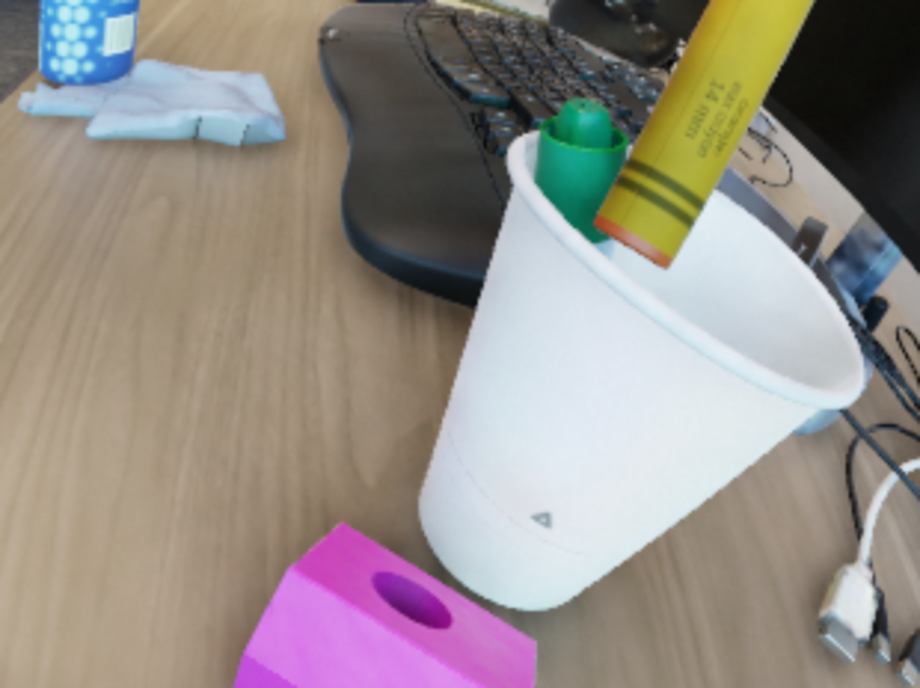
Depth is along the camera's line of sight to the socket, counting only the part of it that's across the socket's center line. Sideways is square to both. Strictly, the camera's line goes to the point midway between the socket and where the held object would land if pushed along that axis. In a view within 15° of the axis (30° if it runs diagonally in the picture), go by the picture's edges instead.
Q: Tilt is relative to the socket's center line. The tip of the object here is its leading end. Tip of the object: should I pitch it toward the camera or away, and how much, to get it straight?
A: Toward, 11°
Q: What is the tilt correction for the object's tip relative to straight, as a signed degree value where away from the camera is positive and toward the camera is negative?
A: -11°
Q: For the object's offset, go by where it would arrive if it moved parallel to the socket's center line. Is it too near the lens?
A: Yes
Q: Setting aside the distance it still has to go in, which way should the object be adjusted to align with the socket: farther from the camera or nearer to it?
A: Farther
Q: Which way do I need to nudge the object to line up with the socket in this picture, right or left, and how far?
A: Left, 1.0 mm
